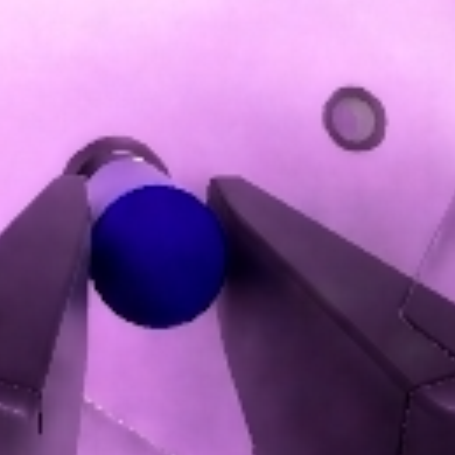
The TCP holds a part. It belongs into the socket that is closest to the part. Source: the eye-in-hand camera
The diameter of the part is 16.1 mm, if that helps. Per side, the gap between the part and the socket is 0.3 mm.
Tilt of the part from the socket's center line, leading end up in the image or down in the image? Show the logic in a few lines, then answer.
Leading end at [128, 205]
30 mm back along its center line: [143, 231]
If it were straight, that would be at [156, 208]
The difference has a component of 23.1 px down in the image
At about 7.54 px/mm, that's 23.1 / 7.54 = 3.1 mm
Its back end leans asin(3.1 / 30) = 6° that way, so its leading end points up in the image
Answer: Up

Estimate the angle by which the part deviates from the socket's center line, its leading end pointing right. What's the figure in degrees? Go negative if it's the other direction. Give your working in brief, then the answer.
Leading end at [128, 205]
30 mm back along its center line: [143, 231]
If it were straight, that would be at [156, 208]
The difference has a component of 12.5 px left
At about 7.27 px/mm, that's 12.5 / 7.27 = 1.7 mm
Its back end leans asin(1.7 / 30) = 3° that way, so its leading end points right
Answer: 3

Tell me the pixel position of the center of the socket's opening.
[116, 196]

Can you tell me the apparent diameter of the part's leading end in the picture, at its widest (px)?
95 px

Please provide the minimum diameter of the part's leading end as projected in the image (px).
93 px

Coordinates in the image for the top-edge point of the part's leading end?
[127, 158]

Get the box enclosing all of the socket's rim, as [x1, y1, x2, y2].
[70, 150, 161, 243]

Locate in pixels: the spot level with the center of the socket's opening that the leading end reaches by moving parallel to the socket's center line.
[119, 204]
